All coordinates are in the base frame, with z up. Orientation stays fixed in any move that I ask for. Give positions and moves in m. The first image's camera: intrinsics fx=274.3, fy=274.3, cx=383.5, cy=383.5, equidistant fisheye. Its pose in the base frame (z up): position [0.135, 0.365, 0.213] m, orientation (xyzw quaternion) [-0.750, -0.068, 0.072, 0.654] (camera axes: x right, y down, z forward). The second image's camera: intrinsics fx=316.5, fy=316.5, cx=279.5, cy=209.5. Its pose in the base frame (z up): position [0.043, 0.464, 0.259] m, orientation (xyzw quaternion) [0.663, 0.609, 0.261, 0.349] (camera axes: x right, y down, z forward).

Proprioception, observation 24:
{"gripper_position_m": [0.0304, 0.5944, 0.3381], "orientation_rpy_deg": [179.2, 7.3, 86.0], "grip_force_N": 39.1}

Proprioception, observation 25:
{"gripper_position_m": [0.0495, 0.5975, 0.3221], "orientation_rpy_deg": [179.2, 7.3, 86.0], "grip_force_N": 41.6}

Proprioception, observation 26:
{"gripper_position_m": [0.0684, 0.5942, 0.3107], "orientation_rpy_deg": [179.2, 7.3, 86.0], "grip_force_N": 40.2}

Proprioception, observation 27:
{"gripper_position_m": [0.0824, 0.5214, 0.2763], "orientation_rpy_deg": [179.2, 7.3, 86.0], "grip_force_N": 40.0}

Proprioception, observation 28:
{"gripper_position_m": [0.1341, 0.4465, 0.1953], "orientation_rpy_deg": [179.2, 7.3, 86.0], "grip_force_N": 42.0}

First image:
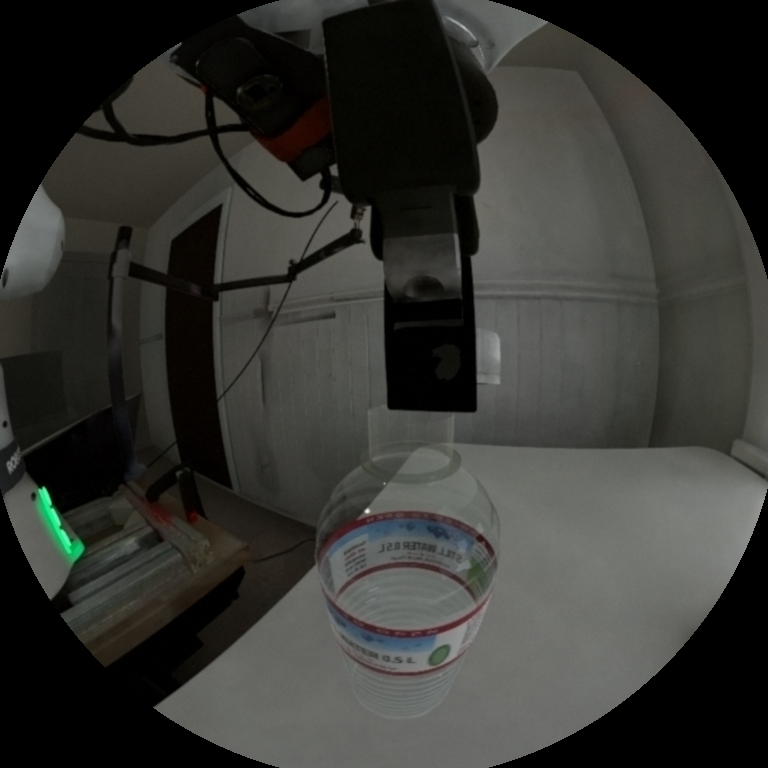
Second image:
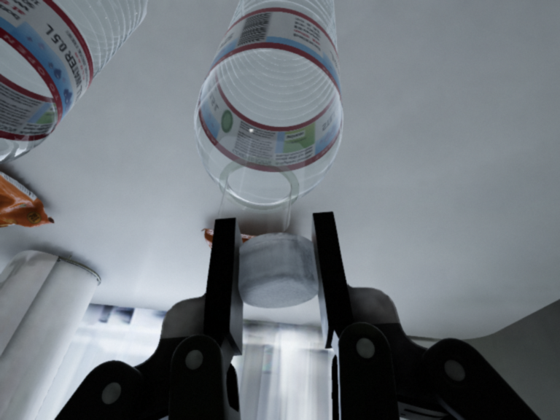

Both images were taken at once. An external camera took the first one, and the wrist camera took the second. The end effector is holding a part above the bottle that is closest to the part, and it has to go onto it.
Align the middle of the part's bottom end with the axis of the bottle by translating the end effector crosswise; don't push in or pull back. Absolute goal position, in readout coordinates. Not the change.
[0.1222, 0.4398, 0.1953]
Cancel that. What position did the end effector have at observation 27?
[0.0824, 0.5214, 0.2763]
